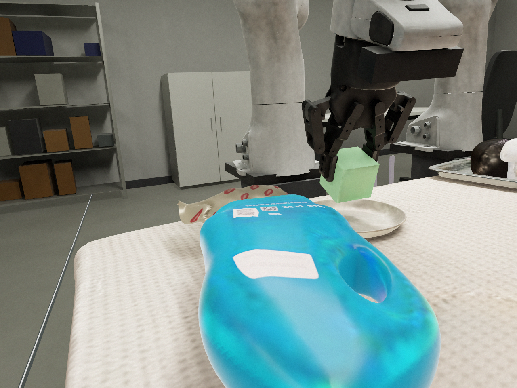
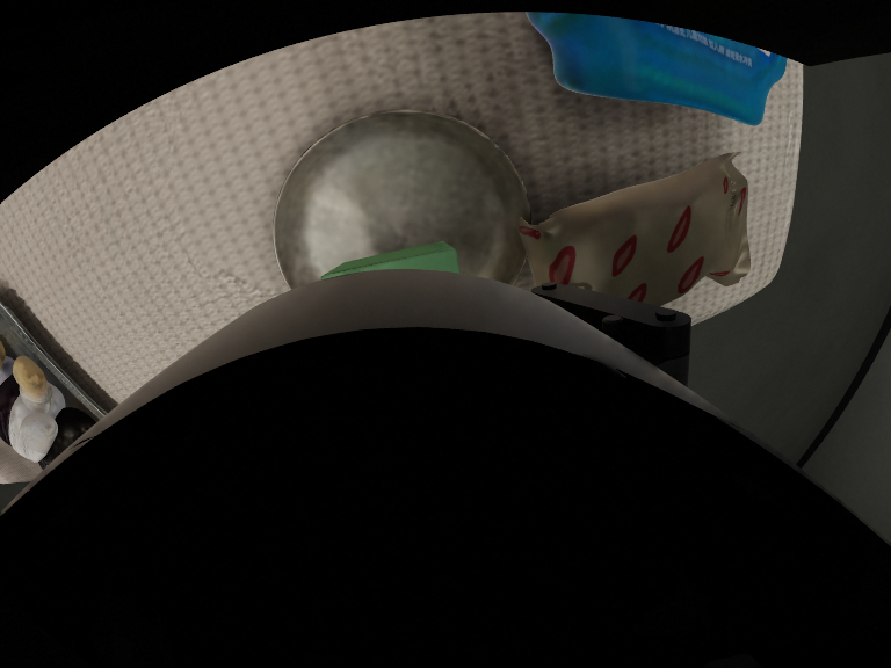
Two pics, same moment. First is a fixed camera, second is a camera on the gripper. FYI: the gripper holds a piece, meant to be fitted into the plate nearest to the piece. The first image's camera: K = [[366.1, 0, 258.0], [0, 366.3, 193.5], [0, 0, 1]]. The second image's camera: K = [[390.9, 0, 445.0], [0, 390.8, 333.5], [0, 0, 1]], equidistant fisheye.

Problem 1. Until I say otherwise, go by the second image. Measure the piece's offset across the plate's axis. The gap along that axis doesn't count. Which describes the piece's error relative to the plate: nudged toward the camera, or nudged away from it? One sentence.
It's nudged away from the camera.

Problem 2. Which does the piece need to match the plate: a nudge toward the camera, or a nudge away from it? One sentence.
It needs a nudge toward the camera.

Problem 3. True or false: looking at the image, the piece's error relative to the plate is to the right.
False

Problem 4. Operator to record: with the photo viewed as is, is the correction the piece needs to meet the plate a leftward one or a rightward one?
Rightward

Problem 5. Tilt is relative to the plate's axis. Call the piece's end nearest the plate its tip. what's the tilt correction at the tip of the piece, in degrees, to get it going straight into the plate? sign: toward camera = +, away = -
+20°
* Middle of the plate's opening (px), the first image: [348, 212]
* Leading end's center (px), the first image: [344, 190]
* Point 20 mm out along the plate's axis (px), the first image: [348, 197]
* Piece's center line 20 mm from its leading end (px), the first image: [346, 177]
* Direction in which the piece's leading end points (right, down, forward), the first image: [-0.03, 0.83, 0.56]
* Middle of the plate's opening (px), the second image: [403, 243]
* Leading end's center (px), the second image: [403, 300]
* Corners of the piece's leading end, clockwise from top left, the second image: [342, 261], [444, 241], [461, 337], [365, 356]
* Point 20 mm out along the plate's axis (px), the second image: [405, 260]
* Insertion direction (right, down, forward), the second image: [-0.13, -0.61, 0.79]
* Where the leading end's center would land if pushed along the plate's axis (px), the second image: [401, 275]
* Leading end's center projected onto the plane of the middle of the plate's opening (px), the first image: [344, 208]
